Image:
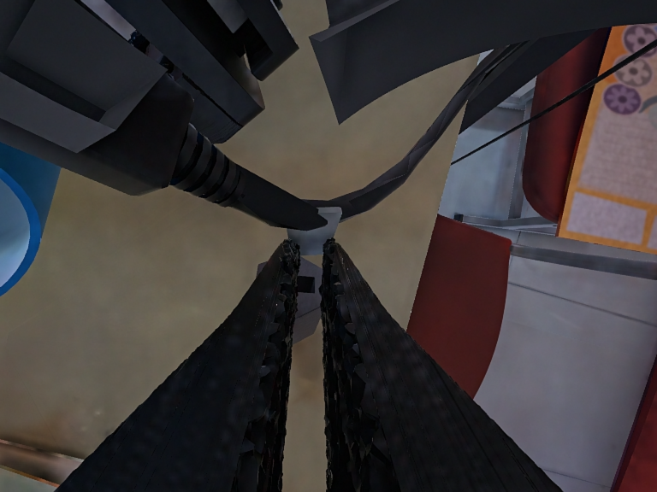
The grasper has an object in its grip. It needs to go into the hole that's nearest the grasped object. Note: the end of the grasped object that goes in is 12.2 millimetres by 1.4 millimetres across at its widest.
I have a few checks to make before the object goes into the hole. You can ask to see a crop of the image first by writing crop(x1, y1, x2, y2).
crop(190, 120, 400, 330)
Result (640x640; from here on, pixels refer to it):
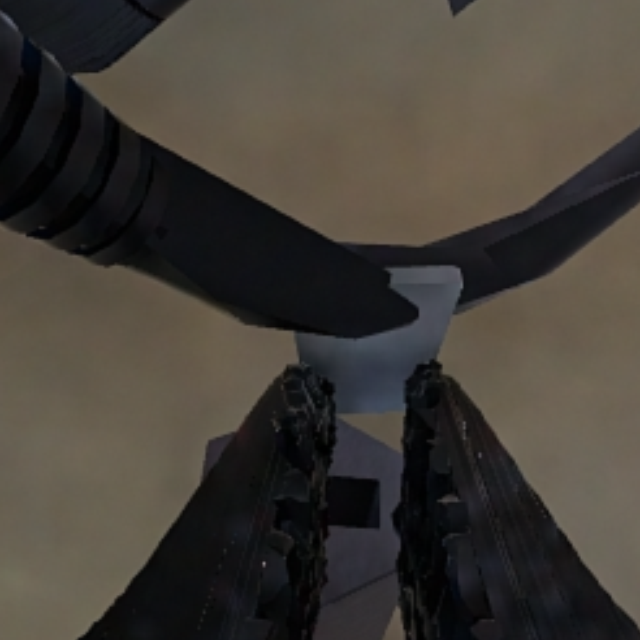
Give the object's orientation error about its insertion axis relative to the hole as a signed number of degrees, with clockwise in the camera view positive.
-6°
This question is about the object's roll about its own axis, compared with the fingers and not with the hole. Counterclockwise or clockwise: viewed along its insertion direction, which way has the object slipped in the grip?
It has slipped counterclockwise in the grip.
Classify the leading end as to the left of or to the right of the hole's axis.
right
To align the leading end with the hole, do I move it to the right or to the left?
left
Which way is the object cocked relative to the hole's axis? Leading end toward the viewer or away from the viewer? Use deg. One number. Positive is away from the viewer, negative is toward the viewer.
23
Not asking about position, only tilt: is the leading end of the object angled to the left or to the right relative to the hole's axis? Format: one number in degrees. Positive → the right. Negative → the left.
3
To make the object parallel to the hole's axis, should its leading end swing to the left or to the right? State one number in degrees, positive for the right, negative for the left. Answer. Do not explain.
-3
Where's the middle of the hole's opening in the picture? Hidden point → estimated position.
(308, 498)
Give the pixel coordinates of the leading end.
(364, 407)
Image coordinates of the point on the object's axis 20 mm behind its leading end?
(371, 337)
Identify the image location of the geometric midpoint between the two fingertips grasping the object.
(365, 410)
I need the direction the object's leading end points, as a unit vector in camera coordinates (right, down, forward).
[-0.10, 0.32, 0.94]
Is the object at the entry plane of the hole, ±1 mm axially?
no
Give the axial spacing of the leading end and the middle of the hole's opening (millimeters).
19
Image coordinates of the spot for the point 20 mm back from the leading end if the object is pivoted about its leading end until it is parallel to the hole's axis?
(398, 267)
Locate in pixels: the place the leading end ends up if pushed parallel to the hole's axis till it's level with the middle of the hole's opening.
(341, 499)
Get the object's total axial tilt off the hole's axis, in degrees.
23
